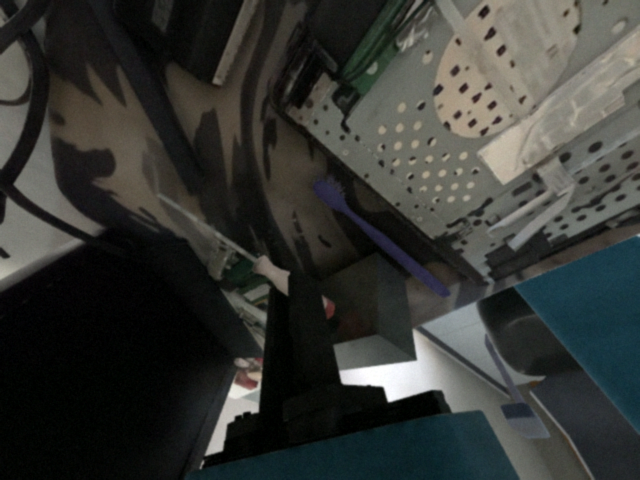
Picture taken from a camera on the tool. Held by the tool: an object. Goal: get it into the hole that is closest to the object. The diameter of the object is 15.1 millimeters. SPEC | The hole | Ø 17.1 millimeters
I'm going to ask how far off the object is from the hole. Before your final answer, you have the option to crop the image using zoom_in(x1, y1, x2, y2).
zoom_in(250, 230, 380, 360)
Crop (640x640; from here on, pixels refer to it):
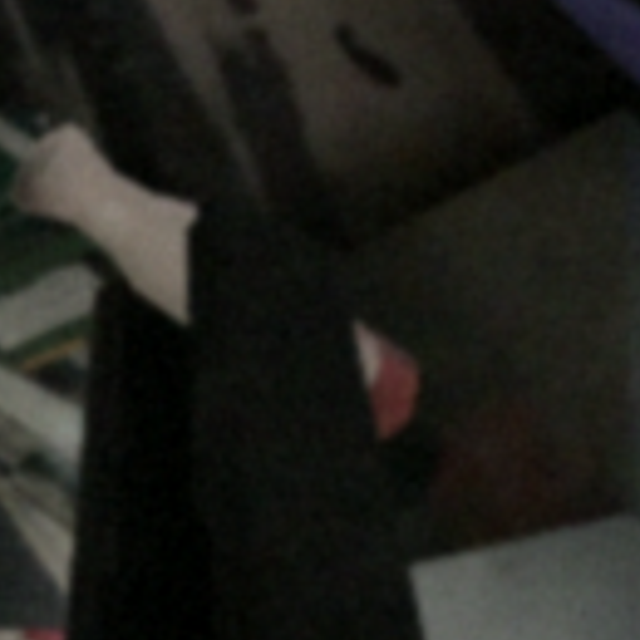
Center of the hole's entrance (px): (402, 466)
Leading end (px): (391, 402)
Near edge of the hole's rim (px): (430, 485)
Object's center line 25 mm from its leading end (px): (272, 320)
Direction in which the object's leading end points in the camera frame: [0.73, 0.61, 0.33]
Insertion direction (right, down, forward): [0.73, 0.59, 0.35]
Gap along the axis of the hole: 12 mm
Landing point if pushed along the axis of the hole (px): (442, 436)
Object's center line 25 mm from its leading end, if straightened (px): (271, 324)
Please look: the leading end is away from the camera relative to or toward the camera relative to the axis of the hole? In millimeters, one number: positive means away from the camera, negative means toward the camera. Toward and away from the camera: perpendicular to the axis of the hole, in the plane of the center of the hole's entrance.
-6
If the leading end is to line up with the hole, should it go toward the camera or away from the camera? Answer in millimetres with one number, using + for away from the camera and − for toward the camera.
+6
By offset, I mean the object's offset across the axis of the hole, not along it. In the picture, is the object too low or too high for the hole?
It's too high in the picture.
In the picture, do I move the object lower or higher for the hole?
Move it lower in the picture.
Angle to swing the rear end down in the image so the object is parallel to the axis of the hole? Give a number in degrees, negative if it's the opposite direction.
+1.3
